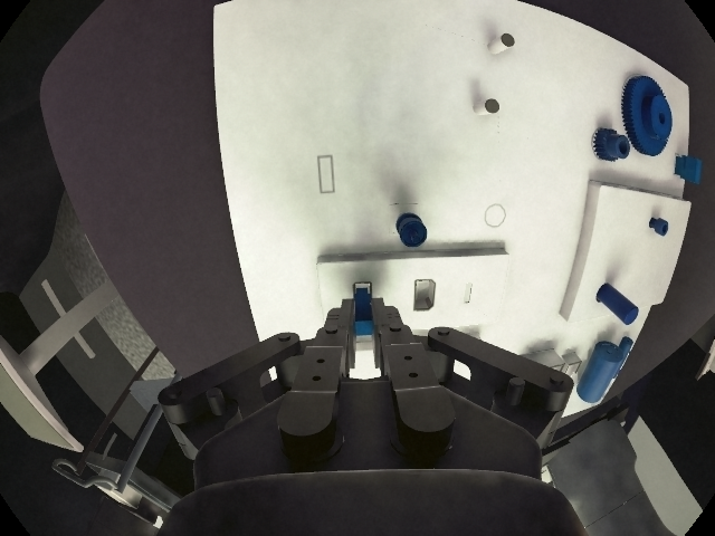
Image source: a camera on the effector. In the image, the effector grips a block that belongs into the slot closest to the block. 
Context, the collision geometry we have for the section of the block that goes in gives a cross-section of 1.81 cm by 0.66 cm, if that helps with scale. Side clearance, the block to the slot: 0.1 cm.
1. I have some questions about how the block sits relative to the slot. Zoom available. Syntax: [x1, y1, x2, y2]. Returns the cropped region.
[310, 260, 430, 380]
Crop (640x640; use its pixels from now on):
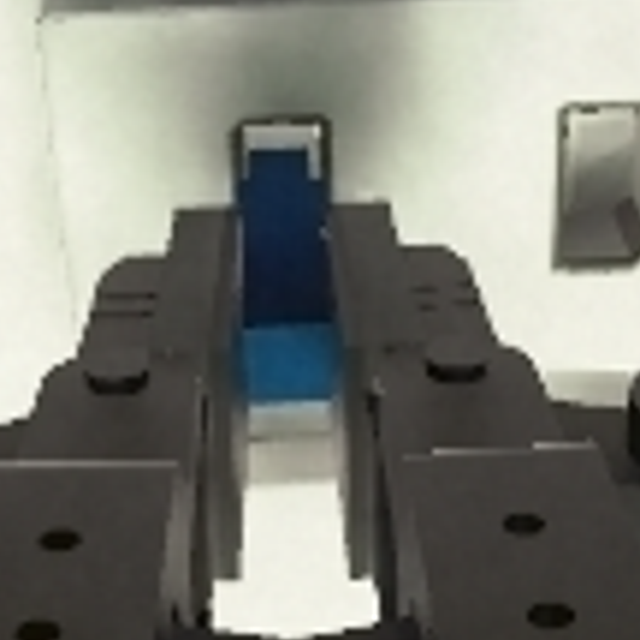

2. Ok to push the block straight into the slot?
Yes. It's lined up and straight, so guide it straight in.
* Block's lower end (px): (285, 216)
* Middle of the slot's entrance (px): (285, 205)
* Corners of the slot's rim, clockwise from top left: (241, 127), (320, 122), (326, 279), (252, 283)
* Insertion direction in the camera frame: [-0.01, -0.43, 0.90]
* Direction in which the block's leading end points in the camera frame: [-0.01, -0.45, 0.89]
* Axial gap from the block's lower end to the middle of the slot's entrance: 2 mm
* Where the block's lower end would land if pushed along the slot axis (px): (284, 205)
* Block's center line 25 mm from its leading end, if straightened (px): (291, 352)
